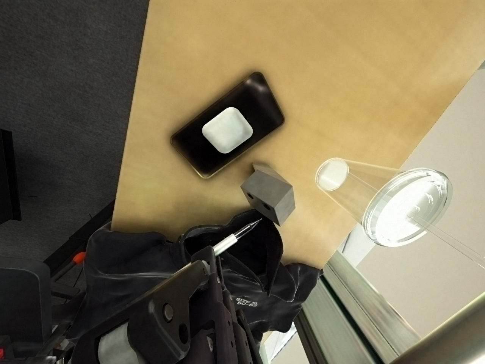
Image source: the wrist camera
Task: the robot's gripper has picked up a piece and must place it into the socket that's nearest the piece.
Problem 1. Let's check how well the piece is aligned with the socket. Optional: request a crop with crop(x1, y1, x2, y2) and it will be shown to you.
crop(220, 170, 320, 270)
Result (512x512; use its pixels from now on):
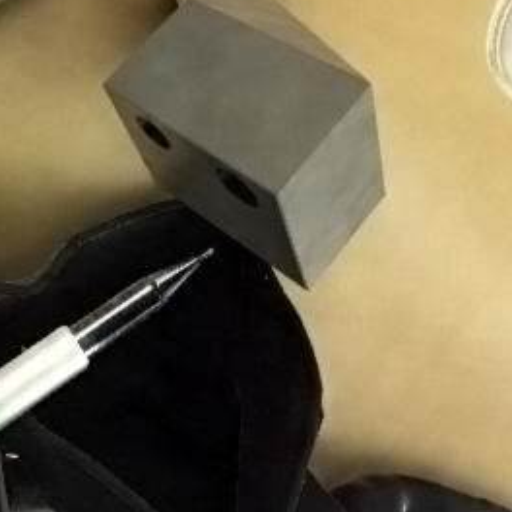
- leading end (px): x=212, y=249
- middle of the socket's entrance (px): x=237, y=187
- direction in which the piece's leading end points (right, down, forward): [0.83, -0.51, 0.23]
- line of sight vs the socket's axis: 74°
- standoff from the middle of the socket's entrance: 15.6 mm
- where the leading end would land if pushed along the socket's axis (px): x=257, y=197
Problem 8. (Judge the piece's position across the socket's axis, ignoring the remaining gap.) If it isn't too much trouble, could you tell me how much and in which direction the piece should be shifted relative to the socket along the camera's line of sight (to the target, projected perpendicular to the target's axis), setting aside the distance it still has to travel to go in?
5.2 mm away from the camera
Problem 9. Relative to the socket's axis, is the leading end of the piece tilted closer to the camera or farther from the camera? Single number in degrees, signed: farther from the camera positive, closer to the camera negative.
+1
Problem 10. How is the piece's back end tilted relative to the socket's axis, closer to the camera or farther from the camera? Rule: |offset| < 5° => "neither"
neither
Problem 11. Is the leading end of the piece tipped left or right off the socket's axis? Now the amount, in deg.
right, 13°
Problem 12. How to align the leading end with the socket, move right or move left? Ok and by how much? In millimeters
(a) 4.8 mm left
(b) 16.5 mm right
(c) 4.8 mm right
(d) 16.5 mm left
a
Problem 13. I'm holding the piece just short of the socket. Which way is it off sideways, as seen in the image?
Right.
